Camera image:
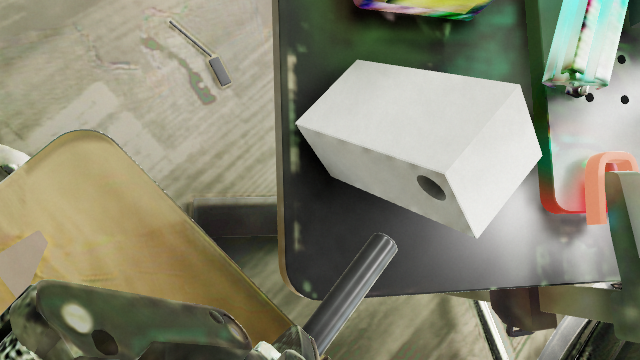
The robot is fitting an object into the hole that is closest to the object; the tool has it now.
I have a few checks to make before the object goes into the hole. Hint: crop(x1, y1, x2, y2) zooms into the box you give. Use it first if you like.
crop(240, 100, 500, 360)
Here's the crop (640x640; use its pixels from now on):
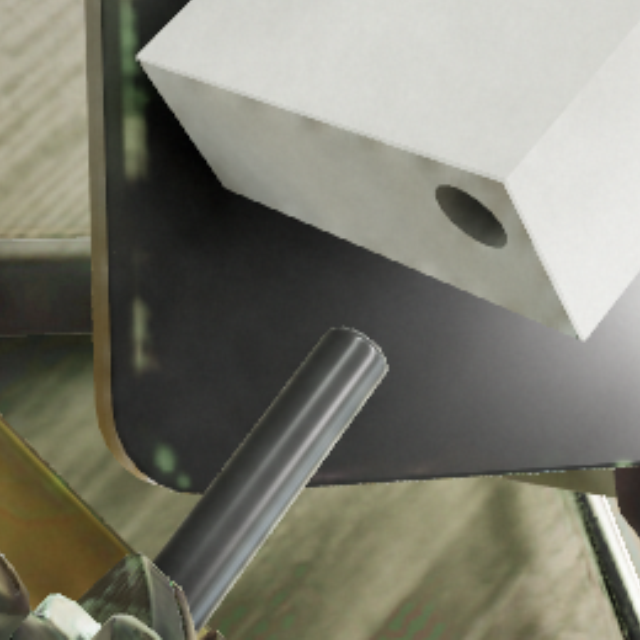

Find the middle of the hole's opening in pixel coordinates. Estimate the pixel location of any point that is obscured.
[470, 216]

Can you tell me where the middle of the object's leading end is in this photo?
[361, 345]

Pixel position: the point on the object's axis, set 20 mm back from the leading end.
[284, 449]

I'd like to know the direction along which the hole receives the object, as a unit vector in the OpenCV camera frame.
[0.65, -0.71, 0.27]

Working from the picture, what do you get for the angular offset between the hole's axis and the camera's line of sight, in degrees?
67.5

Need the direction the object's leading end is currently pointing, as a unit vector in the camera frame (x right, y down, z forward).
[0.59, -0.70, 0.40]

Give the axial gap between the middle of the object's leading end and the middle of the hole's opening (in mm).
29.4

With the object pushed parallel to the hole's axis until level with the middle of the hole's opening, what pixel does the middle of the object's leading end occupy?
[480, 204]

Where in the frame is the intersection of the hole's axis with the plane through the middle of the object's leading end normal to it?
[355, 353]

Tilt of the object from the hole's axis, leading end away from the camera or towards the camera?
away

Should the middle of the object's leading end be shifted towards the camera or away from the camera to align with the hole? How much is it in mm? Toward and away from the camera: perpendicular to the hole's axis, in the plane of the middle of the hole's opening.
6.2 mm away

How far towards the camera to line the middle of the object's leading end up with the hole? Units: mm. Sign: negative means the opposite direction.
-6.2

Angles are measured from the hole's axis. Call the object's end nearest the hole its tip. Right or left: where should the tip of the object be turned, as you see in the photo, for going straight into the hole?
right
